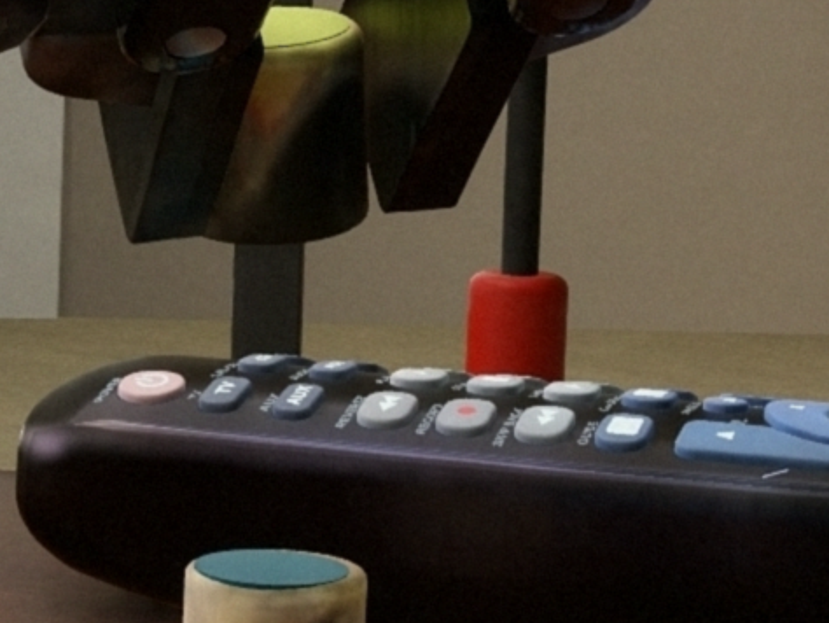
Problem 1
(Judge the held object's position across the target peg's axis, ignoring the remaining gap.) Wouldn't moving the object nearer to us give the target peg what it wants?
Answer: No
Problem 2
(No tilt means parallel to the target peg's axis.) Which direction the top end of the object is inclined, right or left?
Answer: It is inclined to the left.
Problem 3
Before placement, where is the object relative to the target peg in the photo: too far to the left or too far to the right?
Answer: It's too far to the left.
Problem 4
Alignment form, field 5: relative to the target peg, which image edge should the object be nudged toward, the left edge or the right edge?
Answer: Right edge
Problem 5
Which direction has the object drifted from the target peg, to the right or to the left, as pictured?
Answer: It has drifted to the left.
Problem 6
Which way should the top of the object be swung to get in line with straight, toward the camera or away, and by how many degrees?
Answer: Away from the camera, 11.3°
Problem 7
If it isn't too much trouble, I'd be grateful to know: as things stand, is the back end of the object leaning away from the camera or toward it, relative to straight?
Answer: Toward
